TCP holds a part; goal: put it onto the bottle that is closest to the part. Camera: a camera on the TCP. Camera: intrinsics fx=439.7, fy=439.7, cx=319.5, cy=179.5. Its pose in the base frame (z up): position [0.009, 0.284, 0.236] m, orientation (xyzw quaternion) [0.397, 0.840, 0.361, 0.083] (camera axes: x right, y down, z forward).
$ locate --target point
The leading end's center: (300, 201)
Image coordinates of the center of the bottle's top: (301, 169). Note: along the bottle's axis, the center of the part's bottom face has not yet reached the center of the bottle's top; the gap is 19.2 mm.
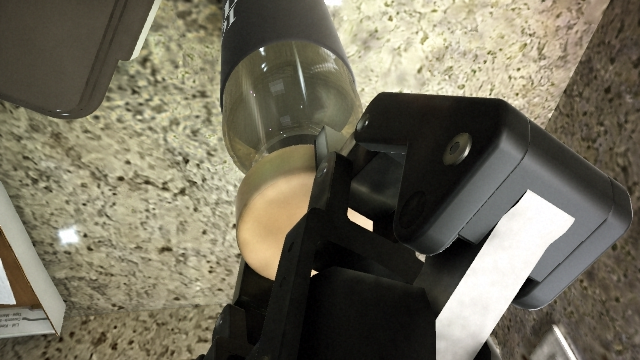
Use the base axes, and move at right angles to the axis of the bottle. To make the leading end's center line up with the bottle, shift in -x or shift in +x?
-x
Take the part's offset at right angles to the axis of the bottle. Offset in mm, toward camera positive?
1 mm
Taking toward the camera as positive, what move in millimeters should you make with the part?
-1 mm
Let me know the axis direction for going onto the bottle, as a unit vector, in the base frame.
[0.00, 0.00, -1.00]
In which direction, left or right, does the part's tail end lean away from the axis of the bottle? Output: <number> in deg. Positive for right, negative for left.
4
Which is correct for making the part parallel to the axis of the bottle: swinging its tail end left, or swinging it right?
left
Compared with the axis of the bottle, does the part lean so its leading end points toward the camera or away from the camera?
away
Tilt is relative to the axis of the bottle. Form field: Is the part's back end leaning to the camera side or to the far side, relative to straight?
The back end leans 11° to the camera side.
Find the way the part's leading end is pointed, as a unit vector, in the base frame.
[0.18, 0.10, -0.98]
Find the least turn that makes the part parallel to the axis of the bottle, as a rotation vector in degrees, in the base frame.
[-6, 10, 0]
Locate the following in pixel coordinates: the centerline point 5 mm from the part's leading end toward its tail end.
(302, 208)
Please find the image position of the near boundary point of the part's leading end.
(289, 144)
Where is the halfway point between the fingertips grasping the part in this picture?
(304, 198)
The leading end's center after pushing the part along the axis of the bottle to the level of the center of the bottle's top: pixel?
(294, 168)
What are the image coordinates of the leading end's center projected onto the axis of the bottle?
(306, 201)
